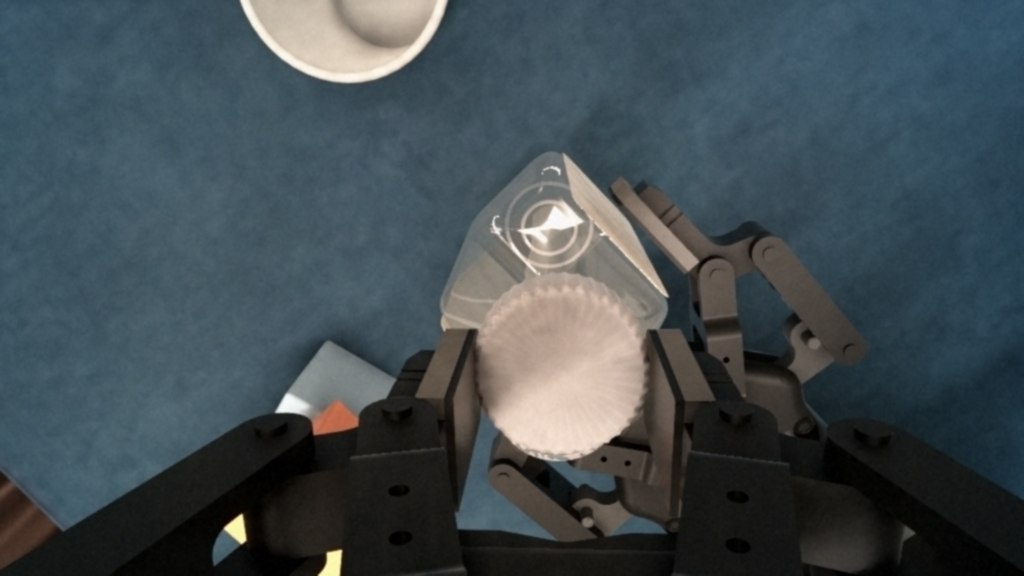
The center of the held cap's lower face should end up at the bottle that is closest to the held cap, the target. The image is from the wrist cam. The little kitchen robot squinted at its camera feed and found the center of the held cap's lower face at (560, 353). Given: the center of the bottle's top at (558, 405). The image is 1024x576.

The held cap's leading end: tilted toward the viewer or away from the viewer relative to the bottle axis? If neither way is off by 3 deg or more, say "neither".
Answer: away
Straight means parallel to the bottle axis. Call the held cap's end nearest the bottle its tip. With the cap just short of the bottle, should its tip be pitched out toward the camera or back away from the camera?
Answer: Out toward the camera
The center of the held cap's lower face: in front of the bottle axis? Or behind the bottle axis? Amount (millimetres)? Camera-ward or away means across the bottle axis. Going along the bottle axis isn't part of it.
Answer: 18 mm in front
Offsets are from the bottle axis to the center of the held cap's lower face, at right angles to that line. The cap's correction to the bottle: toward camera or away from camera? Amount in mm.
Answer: Away from camera, 18 mm.
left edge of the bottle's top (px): (494, 408)
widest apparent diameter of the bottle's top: 127 px
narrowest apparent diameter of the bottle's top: 113 px
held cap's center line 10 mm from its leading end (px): (560, 367)
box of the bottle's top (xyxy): [495, 347, 621, 460]
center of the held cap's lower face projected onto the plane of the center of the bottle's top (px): (559, 337)
